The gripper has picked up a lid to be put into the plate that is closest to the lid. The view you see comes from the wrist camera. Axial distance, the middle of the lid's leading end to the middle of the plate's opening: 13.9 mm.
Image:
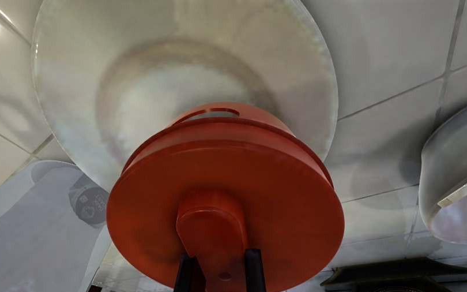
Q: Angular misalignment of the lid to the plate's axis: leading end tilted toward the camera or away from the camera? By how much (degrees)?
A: away, 10.5°

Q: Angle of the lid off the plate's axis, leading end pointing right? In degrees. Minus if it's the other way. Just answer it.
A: +1.4

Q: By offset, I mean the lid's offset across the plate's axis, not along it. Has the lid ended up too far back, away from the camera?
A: Yes
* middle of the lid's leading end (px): (226, 182)
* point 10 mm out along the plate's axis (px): (188, 163)
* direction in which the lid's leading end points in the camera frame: [0.05, -0.58, 0.81]
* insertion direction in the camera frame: [0.07, -0.72, 0.69]
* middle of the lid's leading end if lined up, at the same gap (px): (187, 166)
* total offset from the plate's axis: 32.7 mm
